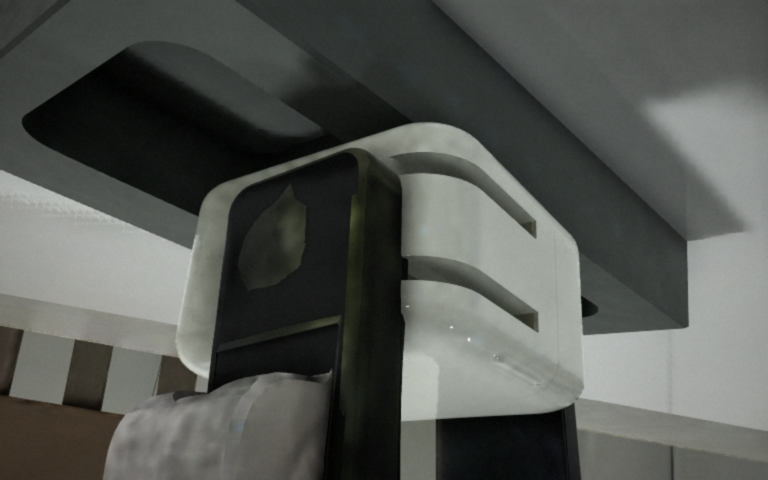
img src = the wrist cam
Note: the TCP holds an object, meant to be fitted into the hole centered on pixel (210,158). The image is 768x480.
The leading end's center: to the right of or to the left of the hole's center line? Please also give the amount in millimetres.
Right, 29.5 mm
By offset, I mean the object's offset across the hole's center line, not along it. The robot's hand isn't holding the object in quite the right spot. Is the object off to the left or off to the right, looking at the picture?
It's off to the right.
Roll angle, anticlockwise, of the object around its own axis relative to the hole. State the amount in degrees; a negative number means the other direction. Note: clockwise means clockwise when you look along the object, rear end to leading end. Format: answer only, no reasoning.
-7
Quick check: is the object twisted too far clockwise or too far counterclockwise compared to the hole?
clockwise
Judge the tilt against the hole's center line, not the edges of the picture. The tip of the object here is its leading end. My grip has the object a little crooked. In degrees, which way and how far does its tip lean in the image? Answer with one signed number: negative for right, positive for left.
4°
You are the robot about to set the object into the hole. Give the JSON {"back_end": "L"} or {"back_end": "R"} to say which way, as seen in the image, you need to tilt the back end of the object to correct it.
{"back_end": "L"}
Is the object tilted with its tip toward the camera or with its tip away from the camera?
It's tilted 3° with its tip away from the camera.
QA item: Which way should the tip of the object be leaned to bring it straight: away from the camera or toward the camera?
The tip should be leaned 3° toward the camera.
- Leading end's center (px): [396, 209]
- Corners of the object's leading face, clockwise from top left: [199, 181], [447, 100], [579, 236], [365, 275]
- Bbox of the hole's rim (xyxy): [5, 24, 417, 235]
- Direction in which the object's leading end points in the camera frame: [0.07, -0.91, 0.40]
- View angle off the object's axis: 64°
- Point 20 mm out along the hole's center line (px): [179, 278]
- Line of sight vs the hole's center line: 65°
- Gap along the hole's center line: 4.4 mm
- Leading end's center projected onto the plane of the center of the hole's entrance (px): [400, 184]
